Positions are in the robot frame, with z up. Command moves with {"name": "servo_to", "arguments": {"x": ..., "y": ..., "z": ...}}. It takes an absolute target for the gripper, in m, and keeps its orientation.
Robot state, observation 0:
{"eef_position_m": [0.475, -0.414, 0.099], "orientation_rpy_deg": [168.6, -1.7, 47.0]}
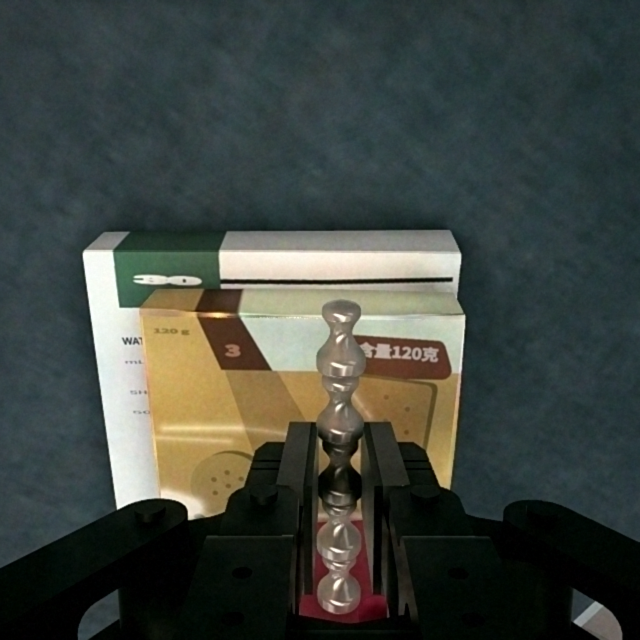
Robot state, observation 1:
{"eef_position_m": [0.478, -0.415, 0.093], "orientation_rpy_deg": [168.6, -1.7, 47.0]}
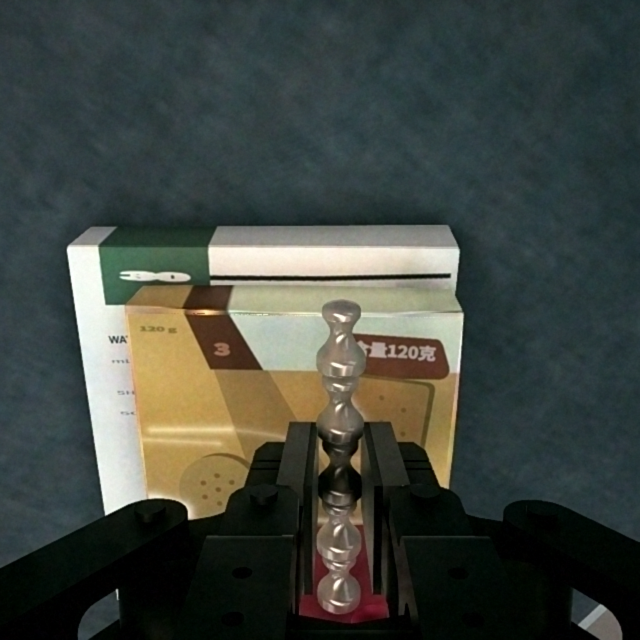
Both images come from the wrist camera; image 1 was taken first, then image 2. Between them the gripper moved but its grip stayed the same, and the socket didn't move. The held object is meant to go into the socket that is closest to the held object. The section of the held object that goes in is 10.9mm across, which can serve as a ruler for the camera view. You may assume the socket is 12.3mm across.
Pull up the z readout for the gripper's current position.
0.093
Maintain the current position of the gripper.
{"name": "servo_to", "arguments": {"x": 0.478, "y": -0.415, "z": 0.093}}
